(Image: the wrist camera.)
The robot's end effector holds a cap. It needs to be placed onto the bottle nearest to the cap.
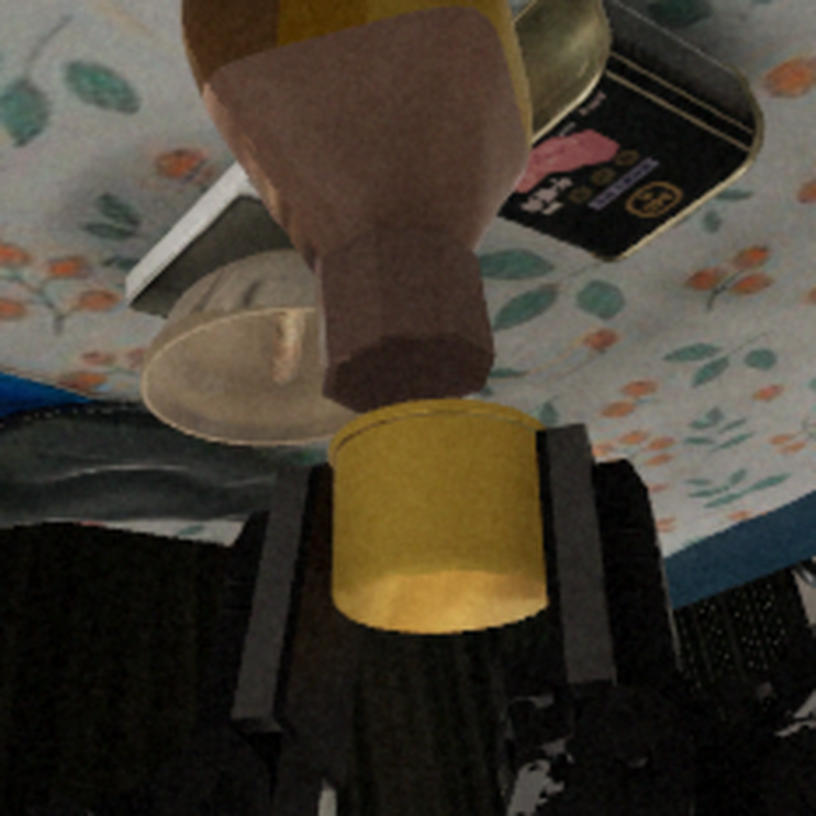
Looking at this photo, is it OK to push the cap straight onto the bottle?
No. Tilt the cap's rear end 6° right, pivoting on its leading end. Move the cap 3 mm left and 4 mm closer to the camera. Then slide it straight on.
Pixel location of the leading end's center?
(440, 448)
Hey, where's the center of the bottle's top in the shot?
(409, 377)
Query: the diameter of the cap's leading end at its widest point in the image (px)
222 px
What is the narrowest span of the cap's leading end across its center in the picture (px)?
93 px
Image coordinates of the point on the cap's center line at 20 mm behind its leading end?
(445, 587)
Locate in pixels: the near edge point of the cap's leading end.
(434, 397)
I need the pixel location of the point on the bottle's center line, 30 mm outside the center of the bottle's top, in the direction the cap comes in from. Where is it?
(435, 578)
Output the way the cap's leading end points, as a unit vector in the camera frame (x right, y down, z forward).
[-0.04, -0.80, 0.60]
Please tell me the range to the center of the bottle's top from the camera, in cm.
15.4 cm
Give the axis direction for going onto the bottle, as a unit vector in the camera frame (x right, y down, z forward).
[-0.14, -0.80, 0.59]
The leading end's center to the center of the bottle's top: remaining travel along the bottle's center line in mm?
10 mm
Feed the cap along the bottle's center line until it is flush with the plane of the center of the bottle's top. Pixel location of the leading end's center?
(431, 385)
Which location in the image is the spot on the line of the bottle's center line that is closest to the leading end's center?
(417, 441)
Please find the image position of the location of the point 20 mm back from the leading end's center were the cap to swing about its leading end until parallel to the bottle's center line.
(459, 585)
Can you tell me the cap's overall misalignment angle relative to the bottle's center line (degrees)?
6°
